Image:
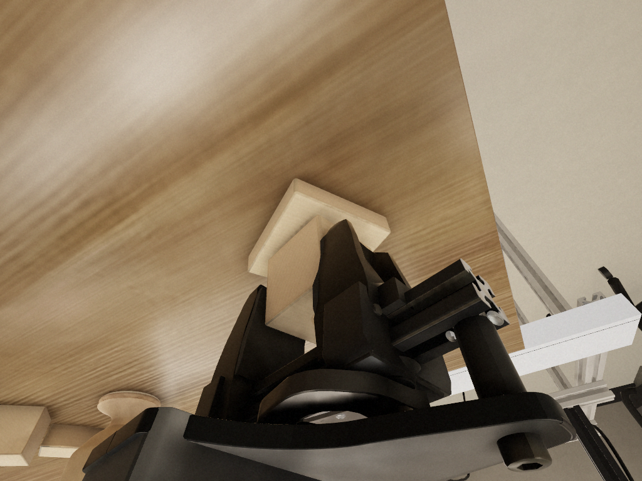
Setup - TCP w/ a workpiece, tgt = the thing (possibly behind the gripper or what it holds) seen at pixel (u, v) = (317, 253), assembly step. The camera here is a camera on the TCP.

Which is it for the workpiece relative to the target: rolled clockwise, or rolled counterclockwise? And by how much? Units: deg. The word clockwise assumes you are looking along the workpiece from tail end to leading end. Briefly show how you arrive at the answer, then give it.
Across its leading end, its midline runs from (295, 275) to (346, 232)
Matched to the target, that would run from (301, 277) to (340, 228)
So it's rolled about 12° clockwise
=> clockwise, 12°
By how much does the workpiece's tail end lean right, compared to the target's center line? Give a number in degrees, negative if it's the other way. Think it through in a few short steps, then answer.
Leading end at (319, 254)
10 mm back along its center line: (321, 273)
If it were straight, that would be at (322, 273)
The difference has a component of 0.2 px left
At about 2.65 px/mm, that's 0.2 / 2.65 = 0.1 mm
Its tail end leans asin(0.1 / 10) = 1° that way, so its leading end points right
=> -1
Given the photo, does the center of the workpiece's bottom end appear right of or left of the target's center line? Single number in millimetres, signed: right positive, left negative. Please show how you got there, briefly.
Leading end at (319, 254), target at (317, 253)
Gap along the axis ≈ 3.1 mm
Pushed straight on, it lands at (318, 249)
Its miss has a component of 2.3 px right
Scale that way ≈ 2.44 px/mm
Offset = 2.3 / 2.44 = 0.9 mm
=> +0.9
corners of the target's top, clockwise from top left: (295, 190), (393, 231), (332, 297), (246, 272)
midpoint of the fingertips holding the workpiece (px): (313, 271)
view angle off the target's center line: 46°
